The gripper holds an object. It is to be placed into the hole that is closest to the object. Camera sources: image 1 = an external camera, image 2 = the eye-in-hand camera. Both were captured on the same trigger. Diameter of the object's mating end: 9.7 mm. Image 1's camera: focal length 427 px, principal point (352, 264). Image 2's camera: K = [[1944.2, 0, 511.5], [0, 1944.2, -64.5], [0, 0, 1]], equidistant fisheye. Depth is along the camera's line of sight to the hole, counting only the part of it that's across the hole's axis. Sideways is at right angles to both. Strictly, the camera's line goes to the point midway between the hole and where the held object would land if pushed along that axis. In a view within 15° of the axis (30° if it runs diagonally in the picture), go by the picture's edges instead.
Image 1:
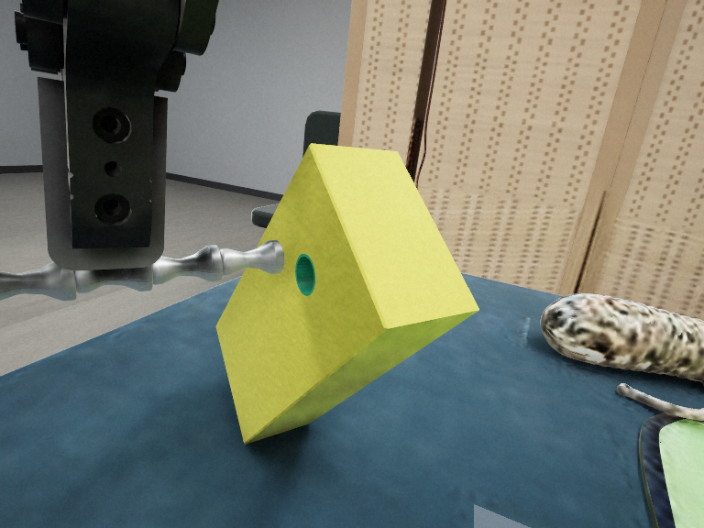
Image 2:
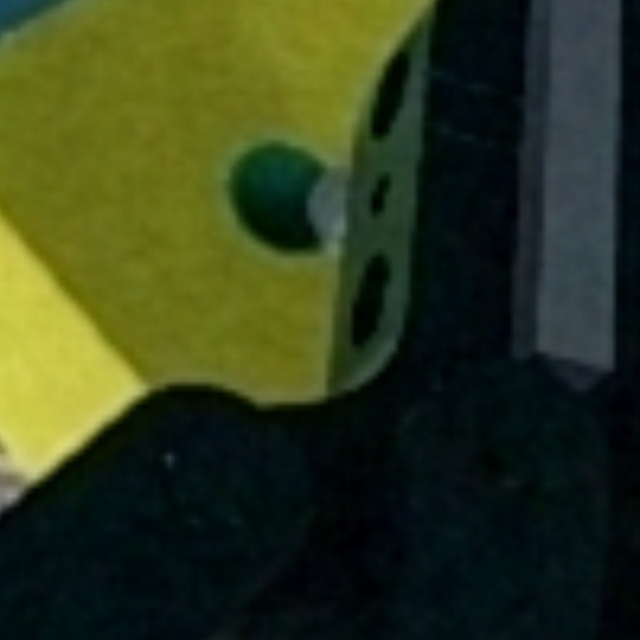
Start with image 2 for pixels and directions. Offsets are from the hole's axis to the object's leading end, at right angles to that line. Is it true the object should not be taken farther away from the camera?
No
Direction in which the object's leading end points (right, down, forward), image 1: [0.83, -0.10, 0.55]
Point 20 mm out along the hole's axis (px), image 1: (238, 281)
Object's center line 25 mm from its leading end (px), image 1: (188, 265)
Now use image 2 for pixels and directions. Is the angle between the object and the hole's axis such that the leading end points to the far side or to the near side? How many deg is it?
2° to the near side
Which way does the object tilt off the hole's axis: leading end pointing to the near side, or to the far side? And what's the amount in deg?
2° to the near side
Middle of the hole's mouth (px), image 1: (304, 274)
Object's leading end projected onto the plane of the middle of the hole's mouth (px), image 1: (298, 255)
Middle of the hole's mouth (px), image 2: (287, 199)
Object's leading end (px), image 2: (355, 220)
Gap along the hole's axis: 6.7 mm
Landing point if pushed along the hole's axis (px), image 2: (329, 252)
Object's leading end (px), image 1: (278, 256)
